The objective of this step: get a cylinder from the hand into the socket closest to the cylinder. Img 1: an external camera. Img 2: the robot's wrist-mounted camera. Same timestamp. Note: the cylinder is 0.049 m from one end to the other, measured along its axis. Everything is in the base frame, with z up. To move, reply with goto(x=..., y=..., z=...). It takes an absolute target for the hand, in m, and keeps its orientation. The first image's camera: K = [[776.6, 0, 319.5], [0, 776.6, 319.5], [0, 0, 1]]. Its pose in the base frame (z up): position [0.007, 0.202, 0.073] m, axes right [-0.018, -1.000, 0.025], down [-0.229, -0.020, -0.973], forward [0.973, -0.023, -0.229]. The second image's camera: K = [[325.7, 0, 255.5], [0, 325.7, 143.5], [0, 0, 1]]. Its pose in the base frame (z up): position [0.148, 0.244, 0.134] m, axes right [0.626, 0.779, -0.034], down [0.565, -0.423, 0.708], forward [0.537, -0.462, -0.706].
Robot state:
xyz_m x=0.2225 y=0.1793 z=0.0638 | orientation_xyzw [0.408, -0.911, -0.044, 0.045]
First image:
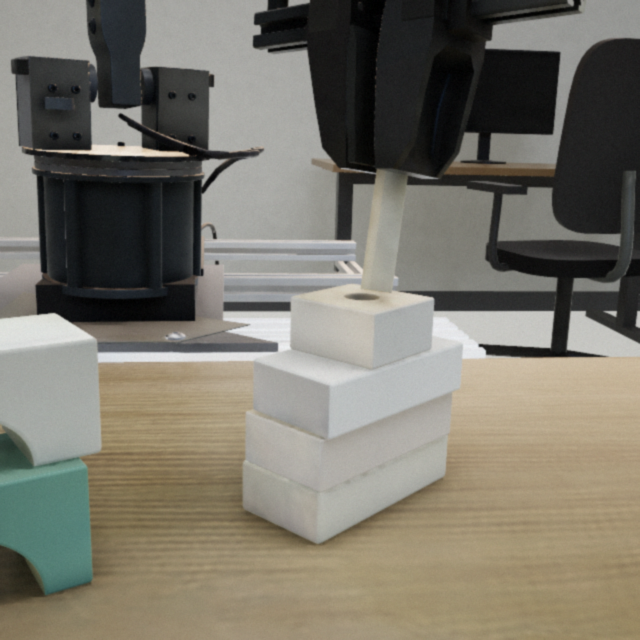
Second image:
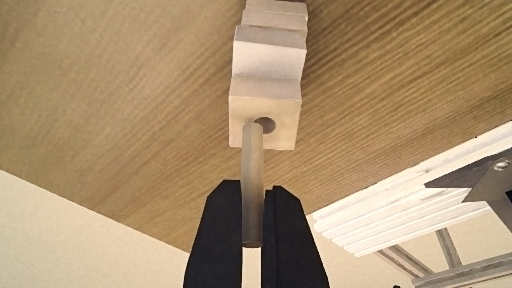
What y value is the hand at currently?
0.1793 m
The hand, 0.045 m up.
goto(x=0.2225, y=0.1793, z=0.1088)
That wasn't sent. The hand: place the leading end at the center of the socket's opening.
goto(x=0.2260, y=0.1828, z=0.0614)
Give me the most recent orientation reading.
[0.408, -0.911, -0.044, 0.045]
